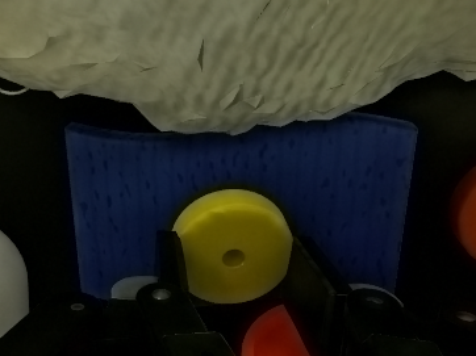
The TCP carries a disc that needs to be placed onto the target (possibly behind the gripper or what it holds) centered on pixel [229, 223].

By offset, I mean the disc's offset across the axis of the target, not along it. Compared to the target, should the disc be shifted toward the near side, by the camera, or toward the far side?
Toward the near side, 1.6 mm.
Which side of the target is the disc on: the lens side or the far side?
the far side
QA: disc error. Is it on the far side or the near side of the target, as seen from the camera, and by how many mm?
Far side, 1.6 mm
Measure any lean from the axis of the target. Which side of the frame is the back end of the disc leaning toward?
Right
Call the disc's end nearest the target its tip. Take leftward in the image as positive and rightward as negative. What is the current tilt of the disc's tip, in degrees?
13°
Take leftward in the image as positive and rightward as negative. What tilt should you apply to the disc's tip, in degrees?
-13°
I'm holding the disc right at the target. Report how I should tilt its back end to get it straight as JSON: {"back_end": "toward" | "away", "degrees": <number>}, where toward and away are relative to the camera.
{"back_end": "toward", "degrees": 7}
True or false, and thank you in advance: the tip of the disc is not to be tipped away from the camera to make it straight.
False
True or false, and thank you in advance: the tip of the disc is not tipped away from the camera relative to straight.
True
